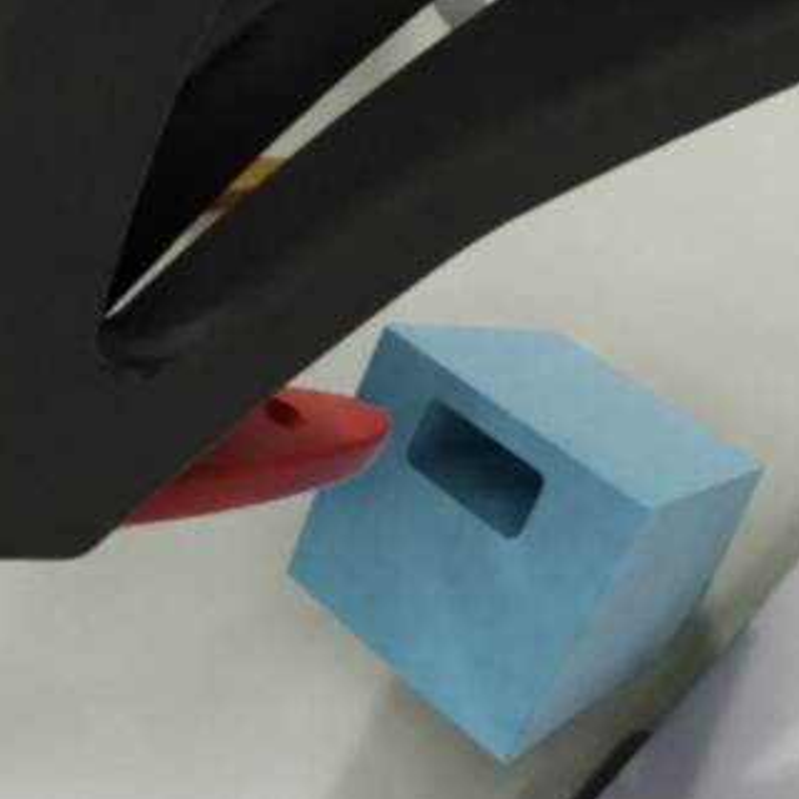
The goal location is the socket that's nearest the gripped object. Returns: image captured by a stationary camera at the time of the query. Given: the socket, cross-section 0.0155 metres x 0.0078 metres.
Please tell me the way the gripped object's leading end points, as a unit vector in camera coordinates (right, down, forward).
[0.41, -0.06, 0.91]
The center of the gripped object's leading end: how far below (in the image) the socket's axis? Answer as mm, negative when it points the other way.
-5
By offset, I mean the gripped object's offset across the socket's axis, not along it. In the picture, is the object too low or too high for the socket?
It's too high in the picture.
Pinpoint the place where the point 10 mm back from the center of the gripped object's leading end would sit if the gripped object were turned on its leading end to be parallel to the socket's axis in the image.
(306, 441)
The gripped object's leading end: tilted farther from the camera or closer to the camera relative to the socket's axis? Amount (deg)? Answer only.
1.2° farther
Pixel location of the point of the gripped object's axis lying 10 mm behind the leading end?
(307, 436)
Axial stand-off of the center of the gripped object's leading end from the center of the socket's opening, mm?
6 mm
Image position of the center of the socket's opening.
(472, 468)
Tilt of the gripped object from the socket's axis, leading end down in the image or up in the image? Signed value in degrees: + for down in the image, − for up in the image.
+2.5
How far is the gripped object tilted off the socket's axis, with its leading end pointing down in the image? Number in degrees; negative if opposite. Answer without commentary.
+2.5
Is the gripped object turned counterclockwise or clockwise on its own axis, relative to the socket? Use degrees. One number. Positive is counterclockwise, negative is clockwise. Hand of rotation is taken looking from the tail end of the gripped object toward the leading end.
-7.2
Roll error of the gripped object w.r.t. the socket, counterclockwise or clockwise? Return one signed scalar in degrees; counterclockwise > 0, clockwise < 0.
-7.2
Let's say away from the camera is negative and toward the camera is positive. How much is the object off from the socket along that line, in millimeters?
-6 mm
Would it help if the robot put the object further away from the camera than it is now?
No
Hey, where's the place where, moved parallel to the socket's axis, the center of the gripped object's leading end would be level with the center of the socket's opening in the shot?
(413, 428)
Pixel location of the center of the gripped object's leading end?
(377, 432)
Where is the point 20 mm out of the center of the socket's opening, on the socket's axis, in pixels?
(334, 494)
